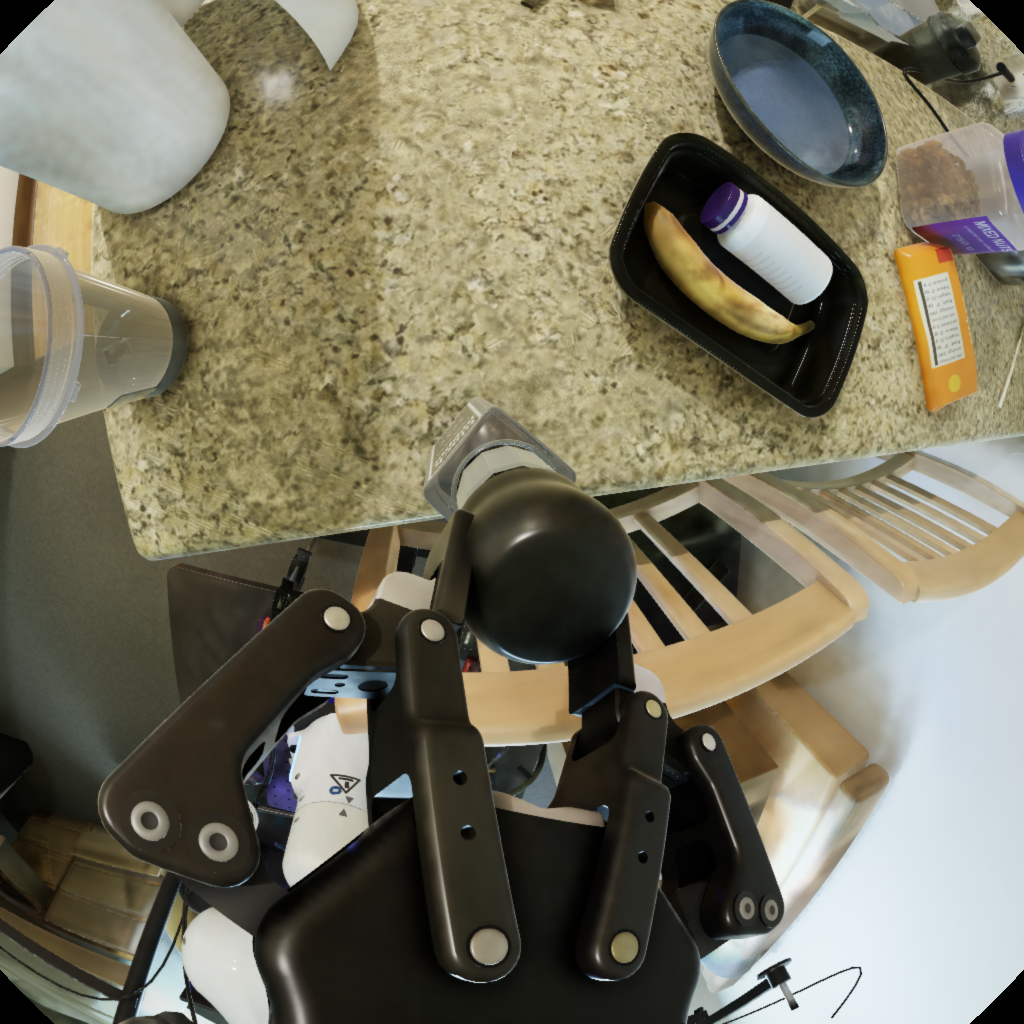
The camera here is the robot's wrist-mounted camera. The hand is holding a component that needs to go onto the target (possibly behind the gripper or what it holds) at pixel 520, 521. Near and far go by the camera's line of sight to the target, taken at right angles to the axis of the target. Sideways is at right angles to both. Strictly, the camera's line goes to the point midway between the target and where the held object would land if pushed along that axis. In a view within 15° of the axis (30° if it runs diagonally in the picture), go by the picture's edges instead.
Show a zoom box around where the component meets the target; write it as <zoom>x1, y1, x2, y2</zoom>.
<zoom>380, 390, 610, 620</zoom>
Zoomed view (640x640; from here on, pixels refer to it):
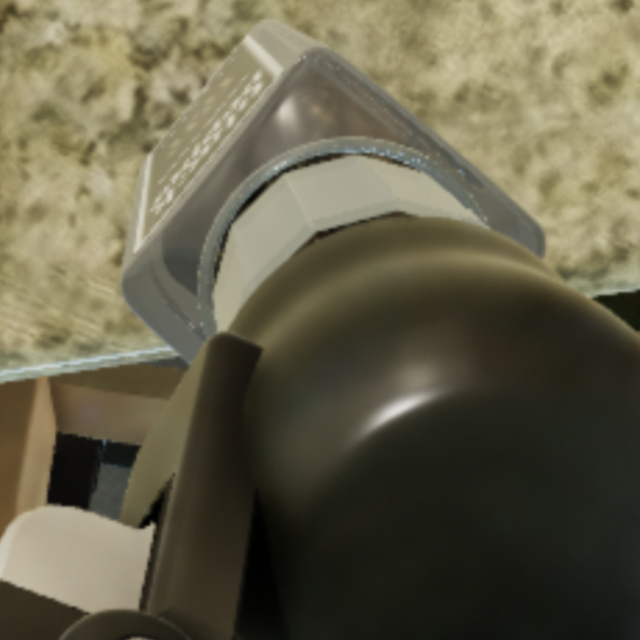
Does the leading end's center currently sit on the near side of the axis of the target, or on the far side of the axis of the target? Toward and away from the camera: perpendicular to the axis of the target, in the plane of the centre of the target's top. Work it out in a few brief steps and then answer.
Leading end at [408, 412], target at [392, 366]
Gap along the axis ≈ 8.6 mm
Pushed straight on, it lands at [396, 389]
Its miss has a component of 22.2 px to the far side
Scale that way ≈ 7.81 px/mm
Offset = 22.2 / 7.81 = 2.8 mm
=> far side
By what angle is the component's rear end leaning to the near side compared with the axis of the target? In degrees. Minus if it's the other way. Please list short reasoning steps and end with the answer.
If it were straight, the component would be seen about 22° from end-on
It's seen about 25° from end-on
Its rear end leans 25 - 22 = 3° to the far side, so its leading end points to the near side
=> -3
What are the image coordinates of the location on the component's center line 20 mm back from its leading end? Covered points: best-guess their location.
[444, 487]
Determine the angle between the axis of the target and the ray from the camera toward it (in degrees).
20
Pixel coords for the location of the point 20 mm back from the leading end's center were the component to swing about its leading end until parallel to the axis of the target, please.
[442, 478]
